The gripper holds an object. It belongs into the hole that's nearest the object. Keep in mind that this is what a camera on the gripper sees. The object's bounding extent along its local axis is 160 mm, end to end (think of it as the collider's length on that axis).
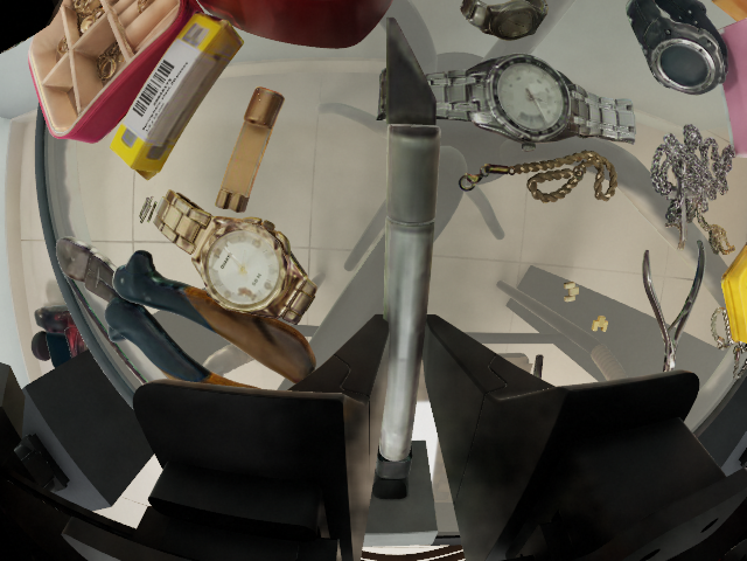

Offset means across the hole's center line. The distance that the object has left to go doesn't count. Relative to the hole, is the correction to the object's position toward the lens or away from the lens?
Away from the lens

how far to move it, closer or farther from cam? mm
farther, 2.2 mm
